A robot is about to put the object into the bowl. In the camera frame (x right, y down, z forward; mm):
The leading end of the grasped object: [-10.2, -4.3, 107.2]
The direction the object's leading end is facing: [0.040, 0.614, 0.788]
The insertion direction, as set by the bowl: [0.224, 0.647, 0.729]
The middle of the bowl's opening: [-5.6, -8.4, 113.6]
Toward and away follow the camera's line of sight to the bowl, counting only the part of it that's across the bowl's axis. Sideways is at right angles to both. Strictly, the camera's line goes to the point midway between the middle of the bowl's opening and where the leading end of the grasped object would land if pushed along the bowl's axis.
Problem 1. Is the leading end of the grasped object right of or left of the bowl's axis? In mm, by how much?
Left, 6 mm
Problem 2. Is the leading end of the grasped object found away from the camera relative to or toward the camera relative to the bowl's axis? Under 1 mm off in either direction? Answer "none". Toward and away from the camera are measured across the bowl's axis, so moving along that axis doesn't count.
Toward
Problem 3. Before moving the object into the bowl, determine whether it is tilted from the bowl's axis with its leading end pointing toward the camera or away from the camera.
Away
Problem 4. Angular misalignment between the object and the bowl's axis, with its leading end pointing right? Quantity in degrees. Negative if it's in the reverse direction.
-9
